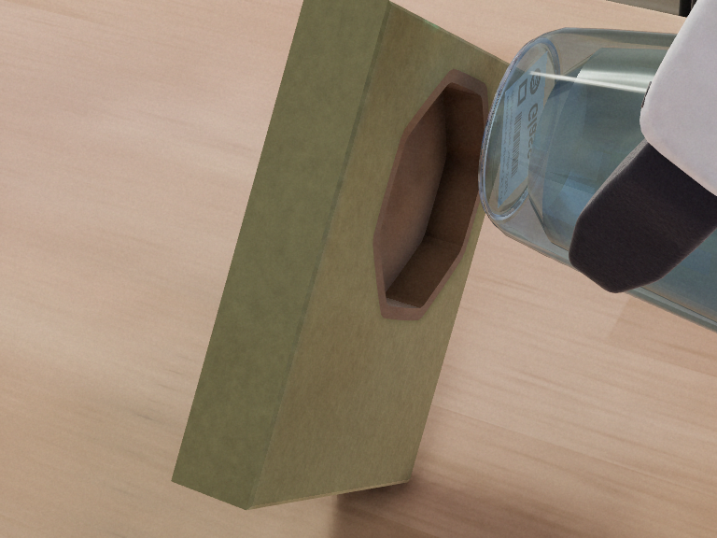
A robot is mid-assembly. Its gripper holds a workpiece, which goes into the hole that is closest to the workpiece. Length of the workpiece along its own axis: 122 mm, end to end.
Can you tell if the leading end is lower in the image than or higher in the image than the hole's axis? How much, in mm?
22.0 mm higher

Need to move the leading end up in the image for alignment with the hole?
no

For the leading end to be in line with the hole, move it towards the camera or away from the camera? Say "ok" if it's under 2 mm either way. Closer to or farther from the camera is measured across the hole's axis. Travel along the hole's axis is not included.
towards

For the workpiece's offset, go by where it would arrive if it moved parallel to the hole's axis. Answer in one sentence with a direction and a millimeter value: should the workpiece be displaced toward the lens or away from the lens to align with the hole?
It should be displaced 10.5 mm toward the lens.

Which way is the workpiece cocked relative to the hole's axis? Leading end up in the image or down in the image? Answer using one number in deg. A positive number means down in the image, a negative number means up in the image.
0

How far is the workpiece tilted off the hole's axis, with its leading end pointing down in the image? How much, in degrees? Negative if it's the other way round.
0
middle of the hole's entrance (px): [435, 198]
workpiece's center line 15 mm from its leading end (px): [572, 143]
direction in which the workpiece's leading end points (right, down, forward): [-0.88, -0.28, 0.39]
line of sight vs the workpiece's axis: 71°
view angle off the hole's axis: 68°
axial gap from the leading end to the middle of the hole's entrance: 12.0 mm
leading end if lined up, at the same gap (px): [479, 210]
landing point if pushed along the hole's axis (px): [473, 117]
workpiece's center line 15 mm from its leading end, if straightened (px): [572, 143]
